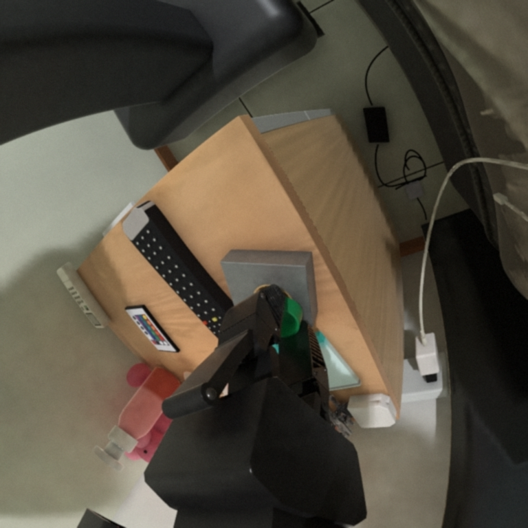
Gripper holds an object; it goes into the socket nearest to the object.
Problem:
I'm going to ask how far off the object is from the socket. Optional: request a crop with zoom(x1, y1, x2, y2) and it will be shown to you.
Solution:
zoom(260, 260, 370, 370)
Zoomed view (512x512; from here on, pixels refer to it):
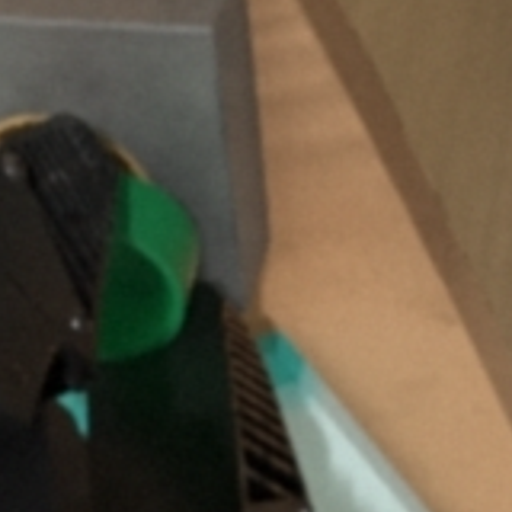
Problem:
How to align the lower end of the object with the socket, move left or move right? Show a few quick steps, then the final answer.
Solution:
Leading end at (112, 235), socket at (62, 196)
Gap along the axis ≈ 4.7 mm
Pushed straight in, it lands at (121, 217)
Its miss has a component of 61.5 px right
Scale that way ≈ 5.76 px/mm
Offset = 61.5 / 5.76 = 10.7 mm
Answer: Left
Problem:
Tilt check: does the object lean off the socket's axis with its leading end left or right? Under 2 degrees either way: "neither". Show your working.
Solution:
Leading end at (112, 235)
10 mm back along its center line: (98, 274)
If it were straight, that would be at (92, 275)
The difference has a component of 4.2 px right
At about 6.08 px/mm, that's 4.2 / 6.08 = 0.7 mm
Its back end leans asin(0.7 / 10) = 4° that way, so its leading end points left
Answer: Left
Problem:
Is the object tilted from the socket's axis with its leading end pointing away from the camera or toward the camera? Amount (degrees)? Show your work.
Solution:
If it were straight, the object would be seen about 47° from end-on
It's seen about 43° from end-on
Its back end leans 47 - 43 = 4° toward the camera, so its leading end points away from the camera
Answer: Away, 4 degrees
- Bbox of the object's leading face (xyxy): [26, 163, 199, 300]
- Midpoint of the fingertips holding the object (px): (105, 244)
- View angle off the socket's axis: 47 degrees
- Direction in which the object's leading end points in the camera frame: [0.28, -0.50, 0.82]
